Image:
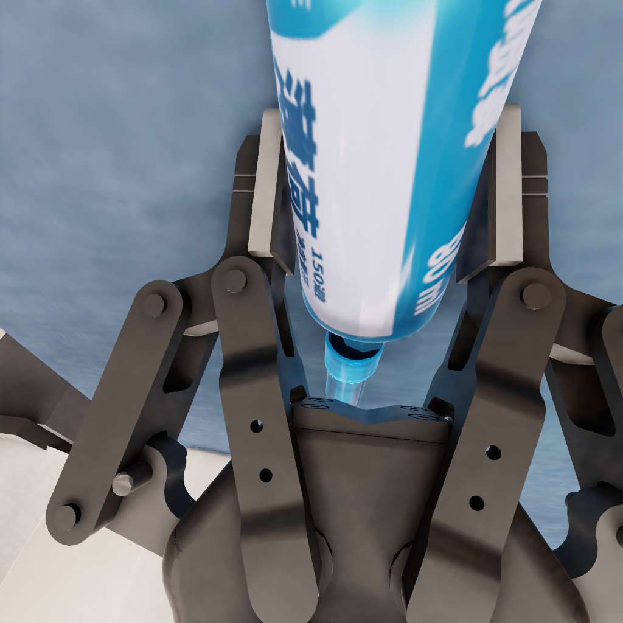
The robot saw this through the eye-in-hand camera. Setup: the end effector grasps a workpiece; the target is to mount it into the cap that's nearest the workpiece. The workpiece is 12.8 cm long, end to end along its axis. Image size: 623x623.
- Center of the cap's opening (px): (355, 336)
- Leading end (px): (364, 332)
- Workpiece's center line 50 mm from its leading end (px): (375, 222)
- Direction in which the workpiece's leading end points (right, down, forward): [0.06, 0.64, 0.76]
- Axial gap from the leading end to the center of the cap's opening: 1.3 mm
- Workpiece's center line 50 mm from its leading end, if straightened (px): (390, 223)
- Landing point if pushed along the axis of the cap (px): (364, 334)
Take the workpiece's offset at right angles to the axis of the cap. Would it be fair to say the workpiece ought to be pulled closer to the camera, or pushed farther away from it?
pulled
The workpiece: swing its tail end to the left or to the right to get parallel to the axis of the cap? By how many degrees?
Right, 5°
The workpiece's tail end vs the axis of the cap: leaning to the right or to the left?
Left
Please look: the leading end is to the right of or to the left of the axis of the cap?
Right
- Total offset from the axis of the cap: 3.7 mm
